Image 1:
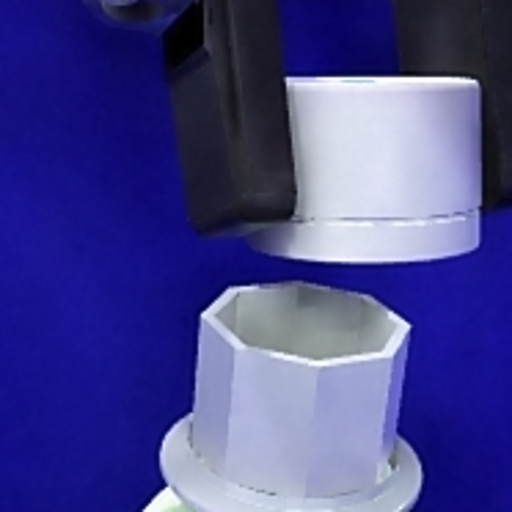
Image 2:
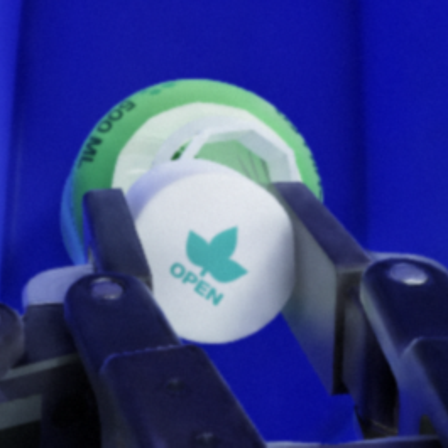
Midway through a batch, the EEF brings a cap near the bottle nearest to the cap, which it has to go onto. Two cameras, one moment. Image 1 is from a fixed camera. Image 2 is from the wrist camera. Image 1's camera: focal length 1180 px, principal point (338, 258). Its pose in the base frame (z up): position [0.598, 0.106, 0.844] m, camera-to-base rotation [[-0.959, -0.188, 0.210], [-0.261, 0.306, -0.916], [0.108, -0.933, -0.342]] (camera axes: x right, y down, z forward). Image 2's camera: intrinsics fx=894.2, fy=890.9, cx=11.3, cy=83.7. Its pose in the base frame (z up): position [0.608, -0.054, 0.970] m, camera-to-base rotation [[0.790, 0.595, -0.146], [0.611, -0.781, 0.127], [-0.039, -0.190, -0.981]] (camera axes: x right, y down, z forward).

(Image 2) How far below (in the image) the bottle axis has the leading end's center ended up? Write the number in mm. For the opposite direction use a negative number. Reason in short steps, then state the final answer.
Leading end at (189, 235), bottle at (240, 180)
Gap along the axis ≈ 5.3 mm
Pushed straight on, it lands at (185, 236)
Its miss has a component of 55.0 px toward the bottom of the picture
Scale that way ≈ 5.04 px/mm
Offset = 55.0 / 5.04 = 10.9 mm
Answer: 10.9

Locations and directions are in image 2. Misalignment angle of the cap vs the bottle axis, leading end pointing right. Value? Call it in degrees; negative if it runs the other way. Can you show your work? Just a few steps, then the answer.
Leading end at (189, 235)
20 mm back along its center line: (212, 257)
If it were straight, that would be at (208, 232)
The difference has a component of 3.6 px right
At about 5.91 px/mm, that's 3.6 / 5.91 = 0.6 mm
Its tail end leans asin(0.6 / 20) = 2° that way, so its leading end points left
Answer: -2

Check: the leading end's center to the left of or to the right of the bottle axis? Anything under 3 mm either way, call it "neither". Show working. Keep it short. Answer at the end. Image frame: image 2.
Leading end at (189, 235), bottle at (240, 180)
Gap along the axis ≈ 5.3 mm
Pushed straight on, it lands at (185, 236)
Its miss has a component of 56.7 px left
Scale that way ≈ 5.05 px/mm
Offset = 56.7 / 5.05 = 11.2 mm
Answer: Left

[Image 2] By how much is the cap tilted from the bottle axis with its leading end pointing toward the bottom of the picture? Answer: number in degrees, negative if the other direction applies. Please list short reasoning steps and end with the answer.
Leading end at (189, 235)
20 mm back along its center line: (212, 257)
If it were straight, that would be at (208, 232)
The difference has a component of 24.7 px toward the bottom of the picture
At about 5.94 px/mm, that's 24.7 / 5.94 = 4.2 mm
Its tail end leans asin(4.2 / 20) = 12° that way, so its leading end points toward the top of the picture
Answer: -12

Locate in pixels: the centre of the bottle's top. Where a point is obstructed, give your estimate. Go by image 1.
(307, 320)

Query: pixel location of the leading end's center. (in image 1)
(362, 243)

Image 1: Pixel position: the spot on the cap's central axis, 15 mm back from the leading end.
(362, 126)

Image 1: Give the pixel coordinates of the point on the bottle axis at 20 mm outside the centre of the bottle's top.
(325, 157)

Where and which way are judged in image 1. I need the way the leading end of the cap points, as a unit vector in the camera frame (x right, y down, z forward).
[0.00, 0.99, 0.17]

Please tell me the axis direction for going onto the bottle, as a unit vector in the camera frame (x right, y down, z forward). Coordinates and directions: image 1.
[-0.11, 0.93, 0.34]

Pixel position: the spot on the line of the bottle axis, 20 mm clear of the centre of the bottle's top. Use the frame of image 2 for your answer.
(263, 171)

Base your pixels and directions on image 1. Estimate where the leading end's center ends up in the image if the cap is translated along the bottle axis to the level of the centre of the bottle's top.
(358, 281)
